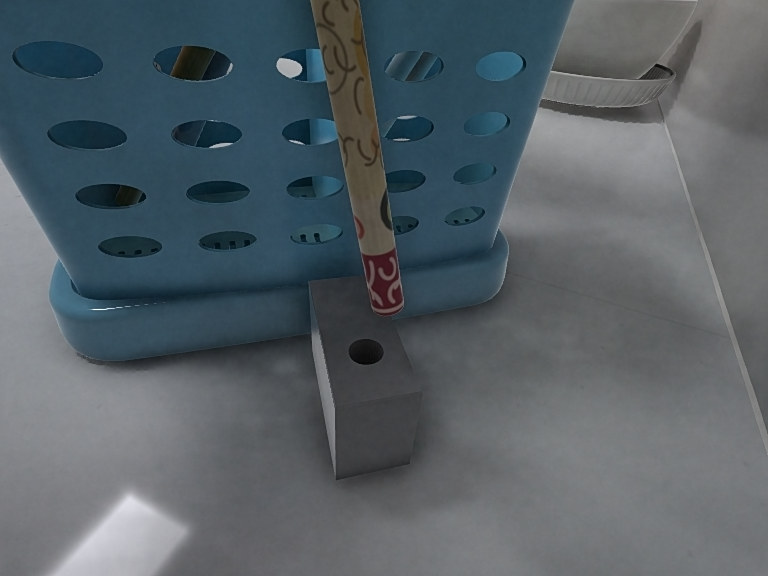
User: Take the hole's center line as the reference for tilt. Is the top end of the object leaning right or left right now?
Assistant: Left
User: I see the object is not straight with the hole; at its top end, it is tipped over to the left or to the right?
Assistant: It is tipped to the left.
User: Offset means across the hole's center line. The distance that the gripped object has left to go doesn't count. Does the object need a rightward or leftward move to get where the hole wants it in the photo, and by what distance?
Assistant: Leftward, 4.5 mm
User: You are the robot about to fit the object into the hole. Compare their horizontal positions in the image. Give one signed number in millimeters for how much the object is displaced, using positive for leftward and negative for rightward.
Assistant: -4.5 mm
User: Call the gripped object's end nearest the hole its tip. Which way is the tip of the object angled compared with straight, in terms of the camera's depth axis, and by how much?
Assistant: Toward the camera, 5°
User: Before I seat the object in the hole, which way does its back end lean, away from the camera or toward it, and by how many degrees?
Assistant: Away from the camera, by 5 degrees.
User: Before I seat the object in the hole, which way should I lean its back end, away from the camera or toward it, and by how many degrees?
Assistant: Toward the camera, by 5 degrees.
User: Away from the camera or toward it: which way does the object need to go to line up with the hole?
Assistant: toward
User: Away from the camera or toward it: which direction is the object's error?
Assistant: Away from the camera.
